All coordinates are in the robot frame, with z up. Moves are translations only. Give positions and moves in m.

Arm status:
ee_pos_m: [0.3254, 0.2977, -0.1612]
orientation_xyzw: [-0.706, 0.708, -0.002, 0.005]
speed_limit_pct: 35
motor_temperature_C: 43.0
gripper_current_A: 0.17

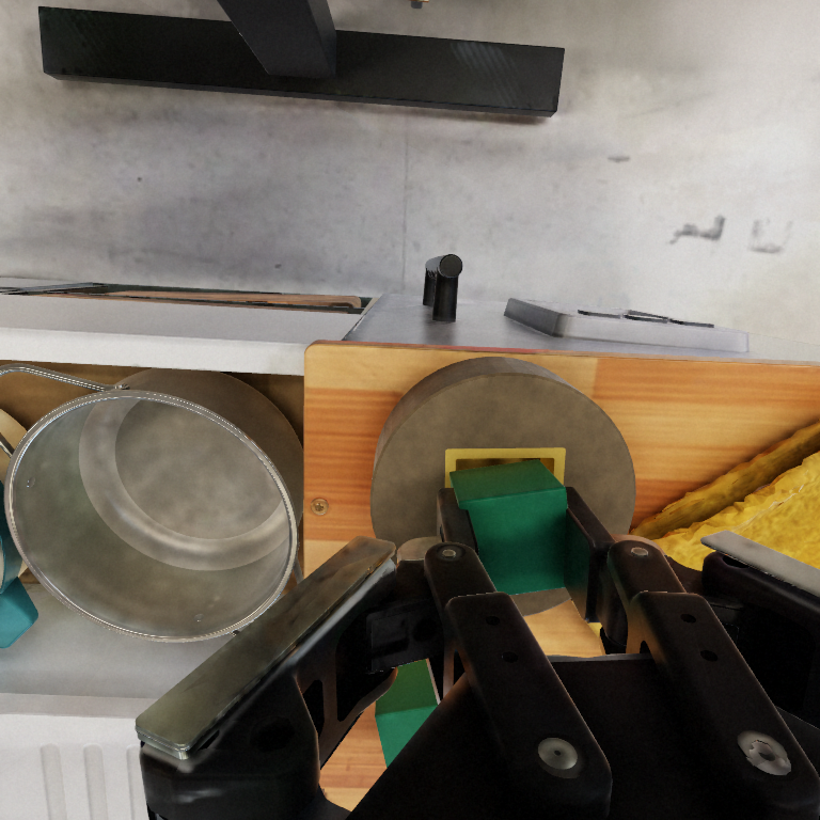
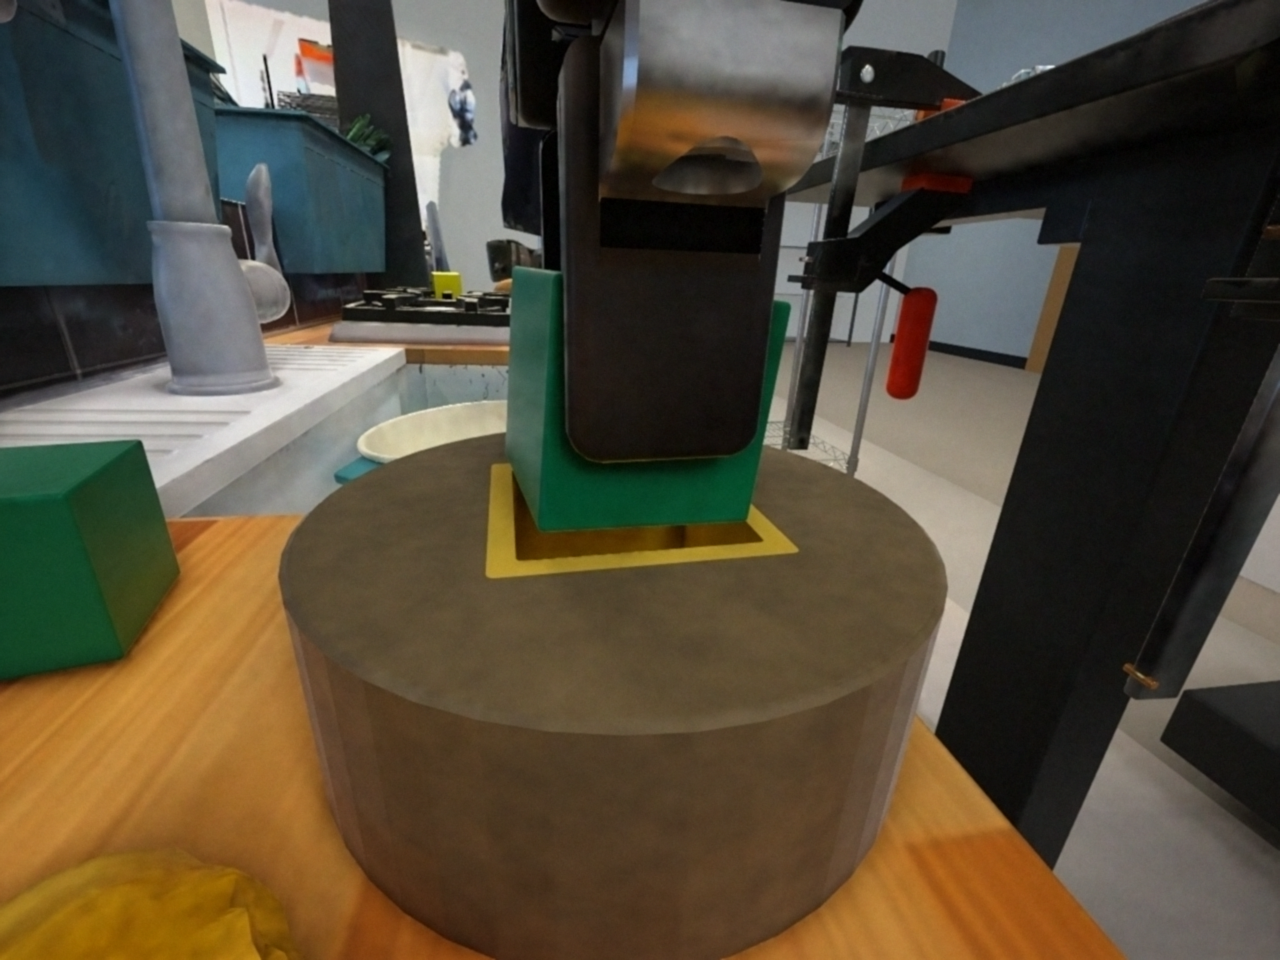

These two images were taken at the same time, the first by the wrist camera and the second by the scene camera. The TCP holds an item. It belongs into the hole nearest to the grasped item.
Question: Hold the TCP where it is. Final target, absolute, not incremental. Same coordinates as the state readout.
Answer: [0.3254, 0.2977, -0.1612]

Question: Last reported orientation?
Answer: [-0.706, 0.708, -0.002, 0.005]
